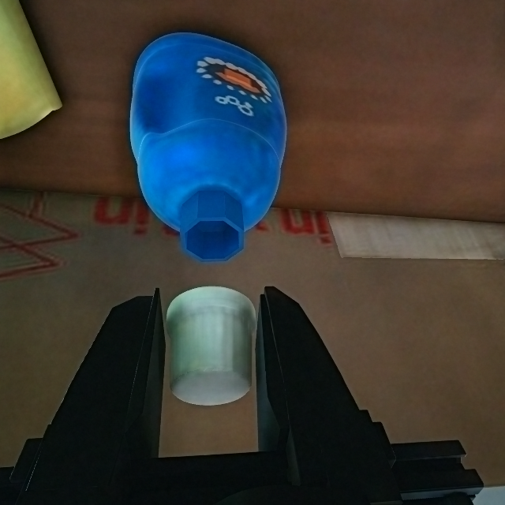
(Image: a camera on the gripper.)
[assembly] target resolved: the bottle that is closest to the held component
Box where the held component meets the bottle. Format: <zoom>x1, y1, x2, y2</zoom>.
<zoom>90, 220, 330, 460</zoom>
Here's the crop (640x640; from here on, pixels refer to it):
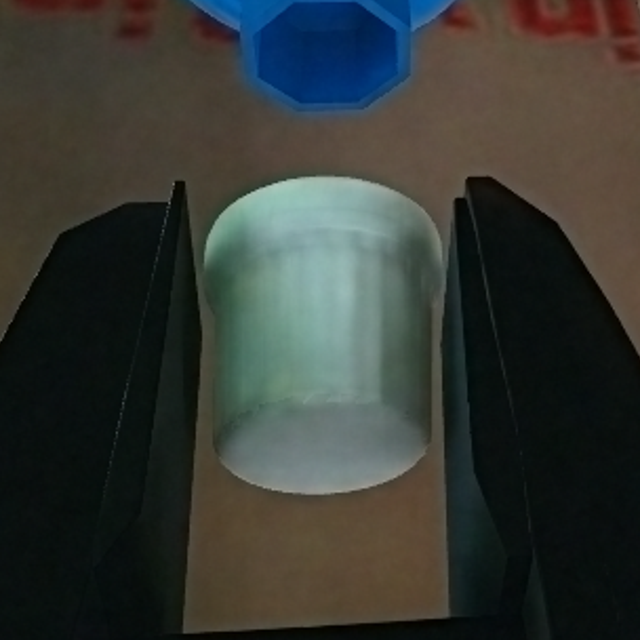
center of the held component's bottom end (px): (324, 246)
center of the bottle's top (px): (327, 54)
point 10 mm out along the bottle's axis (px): (328, 120)
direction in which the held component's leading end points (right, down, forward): [-0.08, -0.70, 0.71]
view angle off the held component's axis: 53.7 degrees
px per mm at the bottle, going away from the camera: 6.1
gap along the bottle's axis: 17.8 mm
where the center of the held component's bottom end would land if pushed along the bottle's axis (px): (324, 125)
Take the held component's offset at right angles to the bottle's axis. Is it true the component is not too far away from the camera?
No
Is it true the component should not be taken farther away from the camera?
Yes
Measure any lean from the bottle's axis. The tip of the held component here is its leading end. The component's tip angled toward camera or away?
away
